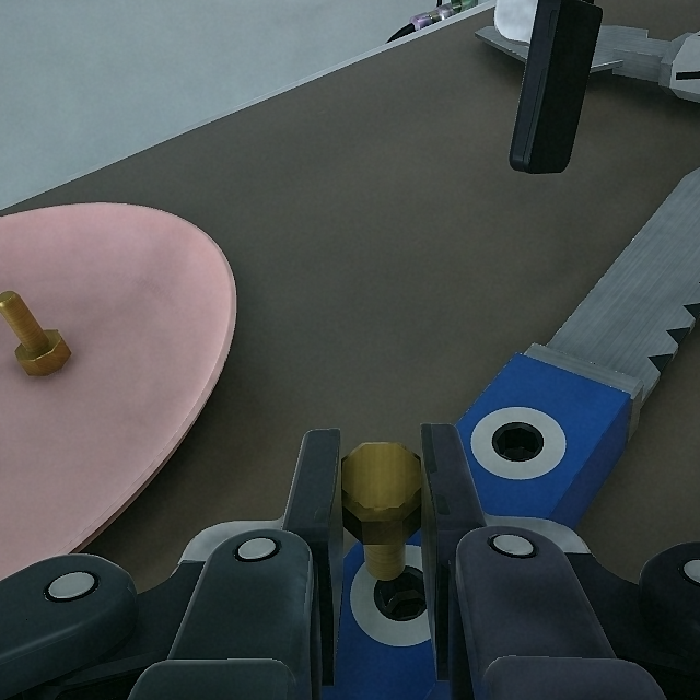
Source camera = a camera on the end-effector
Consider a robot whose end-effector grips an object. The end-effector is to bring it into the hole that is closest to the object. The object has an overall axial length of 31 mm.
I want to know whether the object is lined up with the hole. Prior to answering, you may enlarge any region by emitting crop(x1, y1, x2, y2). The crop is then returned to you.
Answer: crop(320, 450, 500, 630)
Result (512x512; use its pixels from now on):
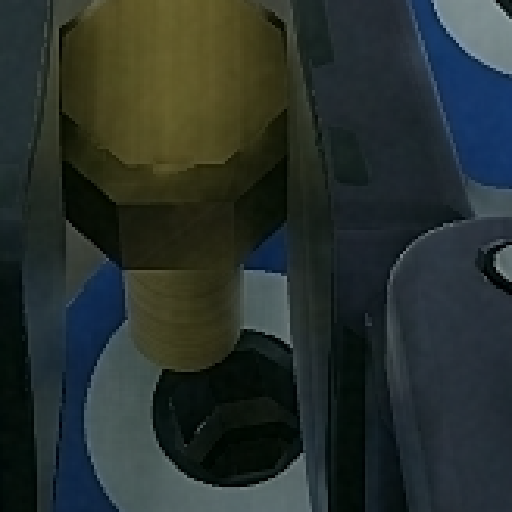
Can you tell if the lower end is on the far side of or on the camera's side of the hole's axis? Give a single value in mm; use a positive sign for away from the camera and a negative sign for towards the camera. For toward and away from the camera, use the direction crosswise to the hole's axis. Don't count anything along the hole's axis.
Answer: 4.9
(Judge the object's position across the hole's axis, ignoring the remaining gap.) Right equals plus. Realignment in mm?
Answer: 1.7 mm
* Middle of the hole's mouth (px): (233, 405)
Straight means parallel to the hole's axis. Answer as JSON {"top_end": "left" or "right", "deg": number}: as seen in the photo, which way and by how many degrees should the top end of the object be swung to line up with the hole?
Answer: {"top_end": "left", "deg": 7}
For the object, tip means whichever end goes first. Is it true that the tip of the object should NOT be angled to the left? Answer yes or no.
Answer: yes
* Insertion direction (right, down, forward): [0.19, 0.72, 0.66]
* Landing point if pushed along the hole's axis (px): (191, 351)
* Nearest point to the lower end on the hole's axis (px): (228, 386)
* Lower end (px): (185, 332)
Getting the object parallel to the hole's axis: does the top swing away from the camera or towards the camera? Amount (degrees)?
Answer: 3° away
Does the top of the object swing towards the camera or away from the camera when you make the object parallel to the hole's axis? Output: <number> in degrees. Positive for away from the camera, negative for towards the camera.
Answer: 3
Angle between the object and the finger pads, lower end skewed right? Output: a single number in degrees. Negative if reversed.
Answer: 1
